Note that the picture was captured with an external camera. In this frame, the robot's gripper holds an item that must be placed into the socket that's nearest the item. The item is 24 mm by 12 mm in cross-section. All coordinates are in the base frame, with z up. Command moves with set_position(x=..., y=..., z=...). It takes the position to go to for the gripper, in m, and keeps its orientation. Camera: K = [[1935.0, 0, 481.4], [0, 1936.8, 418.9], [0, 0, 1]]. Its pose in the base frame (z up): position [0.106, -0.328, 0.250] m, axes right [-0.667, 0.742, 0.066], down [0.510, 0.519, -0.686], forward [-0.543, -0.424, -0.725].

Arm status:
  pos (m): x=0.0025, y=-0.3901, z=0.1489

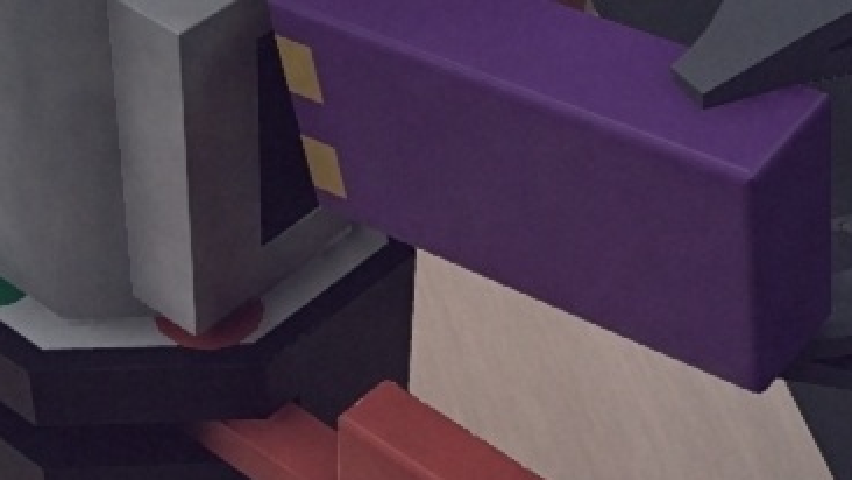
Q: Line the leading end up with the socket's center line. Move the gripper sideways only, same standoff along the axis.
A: set_position(x=-0.0001, y=-0.3902, z=0.1394)
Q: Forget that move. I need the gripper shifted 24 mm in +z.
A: set_position(x=0.0025, y=-0.3901, z=0.1729)
